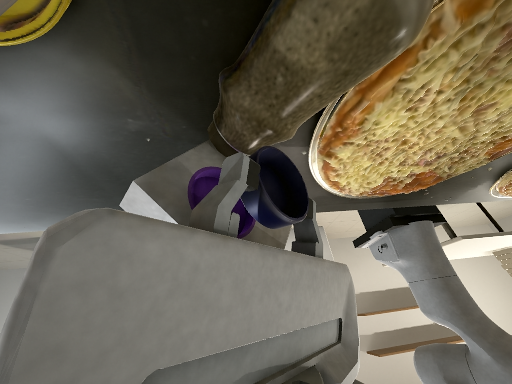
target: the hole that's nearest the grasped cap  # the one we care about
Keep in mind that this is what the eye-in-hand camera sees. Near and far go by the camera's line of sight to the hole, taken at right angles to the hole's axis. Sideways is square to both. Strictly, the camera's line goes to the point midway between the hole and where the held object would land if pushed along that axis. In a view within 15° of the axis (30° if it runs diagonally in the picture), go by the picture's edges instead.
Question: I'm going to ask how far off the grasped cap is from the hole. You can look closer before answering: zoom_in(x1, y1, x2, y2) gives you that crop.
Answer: zoom_in(120, 120, 300, 300)
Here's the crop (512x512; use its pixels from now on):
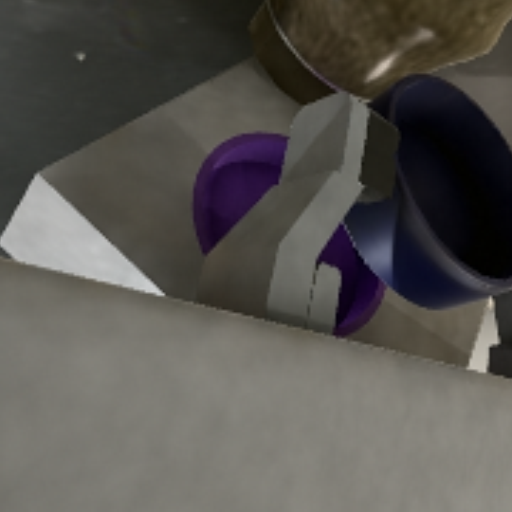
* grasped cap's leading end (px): (411, 207)
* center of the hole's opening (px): (301, 229)
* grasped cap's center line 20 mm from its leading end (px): (471, 175)
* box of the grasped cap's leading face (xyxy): [328, 113, 478, 310]
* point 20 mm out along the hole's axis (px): (343, 196)
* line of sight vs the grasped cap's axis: 54 degrees
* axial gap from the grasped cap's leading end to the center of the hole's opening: 33 mm
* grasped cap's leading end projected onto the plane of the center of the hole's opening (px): (336, 257)
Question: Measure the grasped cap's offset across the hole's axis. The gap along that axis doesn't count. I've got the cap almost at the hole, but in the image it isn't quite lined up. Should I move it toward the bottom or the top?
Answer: top
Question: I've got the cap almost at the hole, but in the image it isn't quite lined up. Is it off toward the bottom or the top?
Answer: bottom
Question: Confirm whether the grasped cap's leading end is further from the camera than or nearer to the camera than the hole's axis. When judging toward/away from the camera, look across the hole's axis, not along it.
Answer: further
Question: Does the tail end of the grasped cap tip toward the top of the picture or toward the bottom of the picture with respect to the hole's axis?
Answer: down
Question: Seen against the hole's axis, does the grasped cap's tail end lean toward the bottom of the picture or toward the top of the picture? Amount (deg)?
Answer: down, 5 degrees
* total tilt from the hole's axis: 5 degrees
